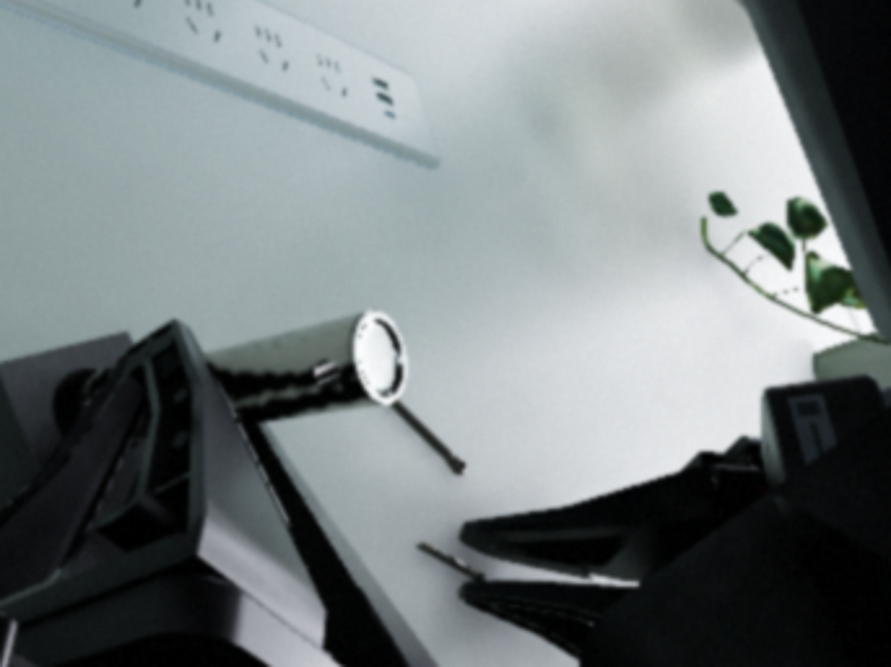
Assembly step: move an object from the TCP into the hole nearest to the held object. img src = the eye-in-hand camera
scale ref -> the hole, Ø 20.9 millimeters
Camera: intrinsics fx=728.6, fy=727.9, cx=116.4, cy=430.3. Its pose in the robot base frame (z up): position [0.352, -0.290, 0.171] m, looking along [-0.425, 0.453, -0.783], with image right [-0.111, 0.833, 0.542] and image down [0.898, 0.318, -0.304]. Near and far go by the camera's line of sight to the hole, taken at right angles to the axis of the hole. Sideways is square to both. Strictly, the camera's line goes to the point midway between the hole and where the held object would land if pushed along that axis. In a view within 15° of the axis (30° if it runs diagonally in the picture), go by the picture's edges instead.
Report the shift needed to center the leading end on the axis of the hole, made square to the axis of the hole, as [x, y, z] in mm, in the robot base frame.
[0.5, -2.2, 0.0]

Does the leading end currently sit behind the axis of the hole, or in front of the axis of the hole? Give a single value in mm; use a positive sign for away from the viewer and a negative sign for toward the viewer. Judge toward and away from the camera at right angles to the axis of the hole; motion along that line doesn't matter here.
1.9

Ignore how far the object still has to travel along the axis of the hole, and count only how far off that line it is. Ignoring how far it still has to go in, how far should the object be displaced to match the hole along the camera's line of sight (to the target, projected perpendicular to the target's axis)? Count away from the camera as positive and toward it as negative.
-1.9 mm

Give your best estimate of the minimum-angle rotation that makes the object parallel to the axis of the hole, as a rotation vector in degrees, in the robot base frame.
[8, -10, 0]

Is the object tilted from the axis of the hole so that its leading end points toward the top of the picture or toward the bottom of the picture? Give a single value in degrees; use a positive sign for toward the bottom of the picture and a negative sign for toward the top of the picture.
-12

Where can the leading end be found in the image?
(111, 410)

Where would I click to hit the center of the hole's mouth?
(95, 413)

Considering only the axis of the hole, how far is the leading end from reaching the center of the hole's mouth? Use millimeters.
2.8 mm

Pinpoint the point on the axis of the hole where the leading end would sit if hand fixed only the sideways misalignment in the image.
(102, 409)

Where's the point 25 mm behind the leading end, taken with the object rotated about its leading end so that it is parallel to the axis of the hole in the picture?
(183, 367)
